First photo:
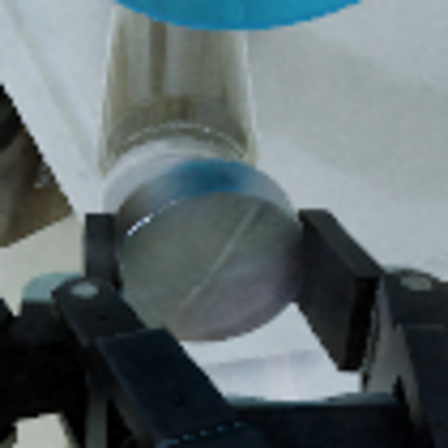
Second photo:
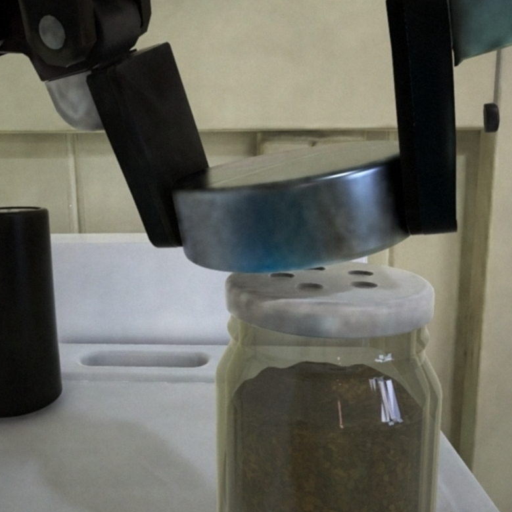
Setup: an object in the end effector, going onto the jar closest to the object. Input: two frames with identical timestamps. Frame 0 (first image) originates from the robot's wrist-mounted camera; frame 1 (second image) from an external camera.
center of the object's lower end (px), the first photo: (200, 238)
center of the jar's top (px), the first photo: (176, 212)
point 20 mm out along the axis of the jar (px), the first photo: (177, 273)
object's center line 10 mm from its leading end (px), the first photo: (207, 264)
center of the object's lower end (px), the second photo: (296, 233)
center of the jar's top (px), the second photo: (324, 277)
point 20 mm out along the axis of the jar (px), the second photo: (326, 172)
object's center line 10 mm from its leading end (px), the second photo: (289, 183)
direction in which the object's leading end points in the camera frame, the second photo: [0.18, 0.95, 0.24]
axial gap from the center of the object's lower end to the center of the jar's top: 8.2 mm
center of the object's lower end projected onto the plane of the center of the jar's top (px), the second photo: (296, 274)
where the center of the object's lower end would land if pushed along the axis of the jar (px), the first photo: (199, 214)
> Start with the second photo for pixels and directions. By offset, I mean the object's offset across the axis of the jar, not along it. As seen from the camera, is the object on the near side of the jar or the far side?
far
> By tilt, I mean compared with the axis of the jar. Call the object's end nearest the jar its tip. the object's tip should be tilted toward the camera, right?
yes
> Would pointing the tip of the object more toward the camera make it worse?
No
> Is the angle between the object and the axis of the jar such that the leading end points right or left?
right
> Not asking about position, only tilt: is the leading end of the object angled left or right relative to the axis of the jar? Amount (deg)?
8° right
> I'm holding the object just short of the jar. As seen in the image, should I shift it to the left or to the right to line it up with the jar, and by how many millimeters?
To the right, 5.4 mm
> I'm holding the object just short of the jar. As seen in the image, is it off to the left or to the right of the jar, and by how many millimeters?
To the left, 5.4 mm
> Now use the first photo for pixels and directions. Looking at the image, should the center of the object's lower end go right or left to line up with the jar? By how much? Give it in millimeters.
5.6 mm left
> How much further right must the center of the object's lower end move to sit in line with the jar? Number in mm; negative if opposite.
-5.6
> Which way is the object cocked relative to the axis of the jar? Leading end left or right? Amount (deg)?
7° left
